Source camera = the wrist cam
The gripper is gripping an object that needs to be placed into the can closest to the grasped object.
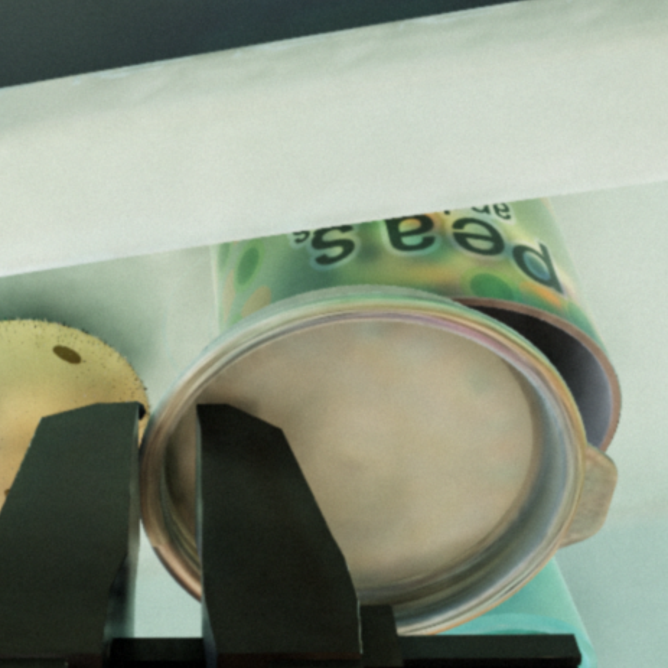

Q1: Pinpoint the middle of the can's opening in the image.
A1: (424, 436)

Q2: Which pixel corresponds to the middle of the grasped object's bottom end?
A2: (353, 448)

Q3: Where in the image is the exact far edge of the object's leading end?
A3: (384, 587)

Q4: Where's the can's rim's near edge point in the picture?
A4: (401, 311)

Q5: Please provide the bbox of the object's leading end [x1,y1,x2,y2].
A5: [158, 283, 549, 591]

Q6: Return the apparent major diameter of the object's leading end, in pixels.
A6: 392 px

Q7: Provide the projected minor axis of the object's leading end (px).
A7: 305 px

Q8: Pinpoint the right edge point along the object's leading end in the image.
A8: (549, 410)

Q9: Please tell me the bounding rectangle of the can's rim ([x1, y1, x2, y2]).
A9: [241, 306, 612, 544]

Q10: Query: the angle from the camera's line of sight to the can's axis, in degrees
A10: 52 deg

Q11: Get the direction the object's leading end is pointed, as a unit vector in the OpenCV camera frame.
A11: [0.00, -0.50, 0.87]

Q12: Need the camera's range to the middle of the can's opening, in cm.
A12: 23.1 cm

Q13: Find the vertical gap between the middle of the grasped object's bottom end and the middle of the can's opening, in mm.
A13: 10.9 mm

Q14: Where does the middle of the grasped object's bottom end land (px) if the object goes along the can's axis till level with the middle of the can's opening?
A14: (343, 393)

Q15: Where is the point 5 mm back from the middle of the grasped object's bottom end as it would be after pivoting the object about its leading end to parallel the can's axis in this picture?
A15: (358, 475)

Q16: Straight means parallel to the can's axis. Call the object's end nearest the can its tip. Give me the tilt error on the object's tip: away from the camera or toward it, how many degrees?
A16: Away from the camera, 12°

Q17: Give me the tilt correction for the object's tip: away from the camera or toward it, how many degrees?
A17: Toward the camera, 12°

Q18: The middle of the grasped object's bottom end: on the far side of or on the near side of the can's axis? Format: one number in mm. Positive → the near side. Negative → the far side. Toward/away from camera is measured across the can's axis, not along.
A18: 14.1

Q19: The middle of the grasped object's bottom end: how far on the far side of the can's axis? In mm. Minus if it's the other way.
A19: -14.1
